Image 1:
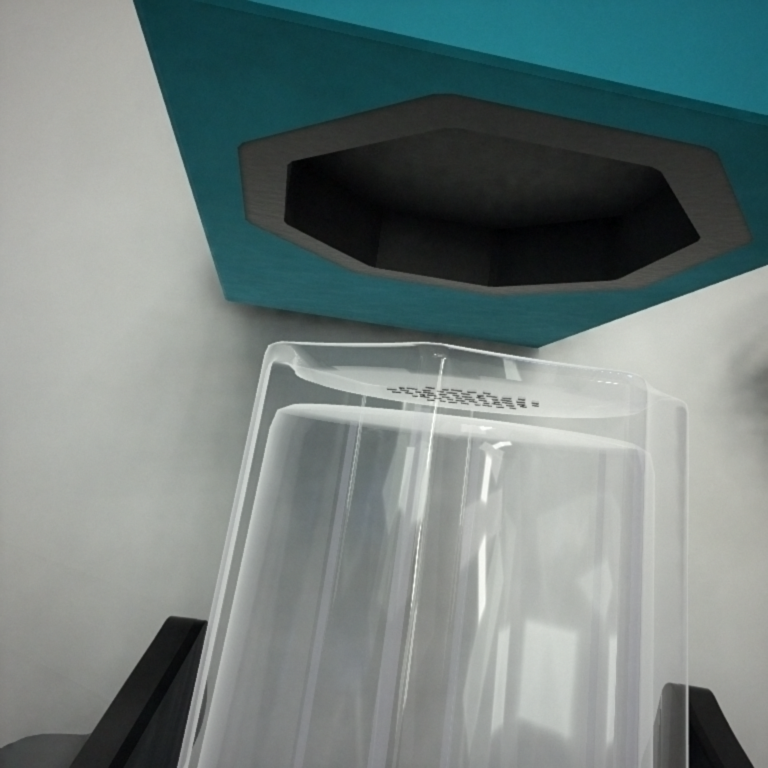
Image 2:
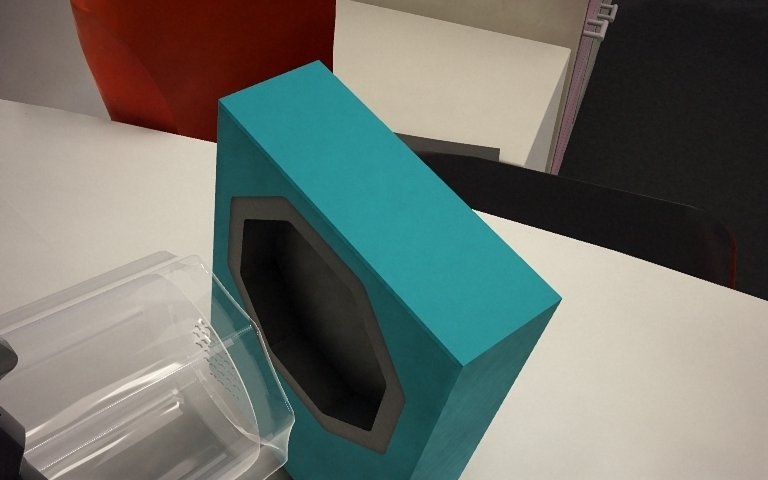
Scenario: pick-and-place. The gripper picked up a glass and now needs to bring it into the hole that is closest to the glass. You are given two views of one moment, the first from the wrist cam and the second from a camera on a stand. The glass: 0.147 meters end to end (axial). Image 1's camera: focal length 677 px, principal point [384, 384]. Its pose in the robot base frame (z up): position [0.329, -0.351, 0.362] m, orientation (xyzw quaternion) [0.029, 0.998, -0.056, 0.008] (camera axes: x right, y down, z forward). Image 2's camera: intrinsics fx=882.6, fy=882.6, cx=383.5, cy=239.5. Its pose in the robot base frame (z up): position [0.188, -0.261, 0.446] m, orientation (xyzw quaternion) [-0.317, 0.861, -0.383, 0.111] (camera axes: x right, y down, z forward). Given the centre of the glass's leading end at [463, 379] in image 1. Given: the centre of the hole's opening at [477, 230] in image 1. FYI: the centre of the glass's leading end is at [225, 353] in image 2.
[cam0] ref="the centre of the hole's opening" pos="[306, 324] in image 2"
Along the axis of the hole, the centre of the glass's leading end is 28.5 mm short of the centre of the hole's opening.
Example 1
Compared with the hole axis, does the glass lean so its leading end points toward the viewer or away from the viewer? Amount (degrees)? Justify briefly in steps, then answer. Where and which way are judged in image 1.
Leading end at [463, 379]
50 mm back along its center line: [429, 688]
If it were straight, that would be at [429, 689]
The difference has a component of 0.9 px away from the viewer
At about 2.04 px/mm, that's 0.9 / 2.04 = 0.4 mm
Its tail end leans asin(0.4 / 50) = 0° that way
Answer: 0 degrees

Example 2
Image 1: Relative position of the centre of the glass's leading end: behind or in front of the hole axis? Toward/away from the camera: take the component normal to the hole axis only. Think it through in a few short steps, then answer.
Image 1: leading end at [463, 379], hole at [477, 230]
Image 2: leading end at [225, 353], hole at [306, 324]
Let g be the gap along the axis, d the offset away from image 1's camera, and s the offset to the right in image 1
s ≈ 0.4 mm
In image 1 it looks 24.4 mm out along the axis: 0.94 g + 0.34 d = 24.4
In image 2 it looks -4.3 mm across the axis (down is positive): 0.64 d + 0.76 s = -4.3
Solving: g = 28.6 mm, d = -7.2 mm
Answer: in front
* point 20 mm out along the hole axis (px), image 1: [465, 338]
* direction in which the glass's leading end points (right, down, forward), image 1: [0.12, -0.99, 0.10]
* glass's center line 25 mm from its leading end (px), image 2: [147, 398]
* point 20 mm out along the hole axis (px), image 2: [252, 356]
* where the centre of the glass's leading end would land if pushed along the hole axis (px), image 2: [306, 308]
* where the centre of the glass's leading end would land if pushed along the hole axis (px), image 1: [481, 216]
